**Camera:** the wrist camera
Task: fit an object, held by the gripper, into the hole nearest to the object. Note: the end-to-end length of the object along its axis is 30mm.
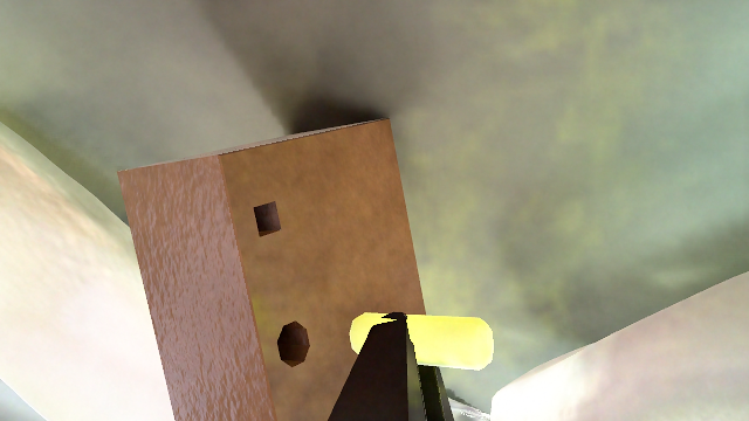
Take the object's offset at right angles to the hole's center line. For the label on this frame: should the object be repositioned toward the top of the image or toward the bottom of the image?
Bottom
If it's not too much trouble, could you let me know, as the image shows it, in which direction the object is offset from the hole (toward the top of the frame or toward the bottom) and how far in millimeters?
Toward the top of the frame, 2.5 mm
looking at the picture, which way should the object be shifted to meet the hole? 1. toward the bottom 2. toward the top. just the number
1
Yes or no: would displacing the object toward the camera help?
Yes
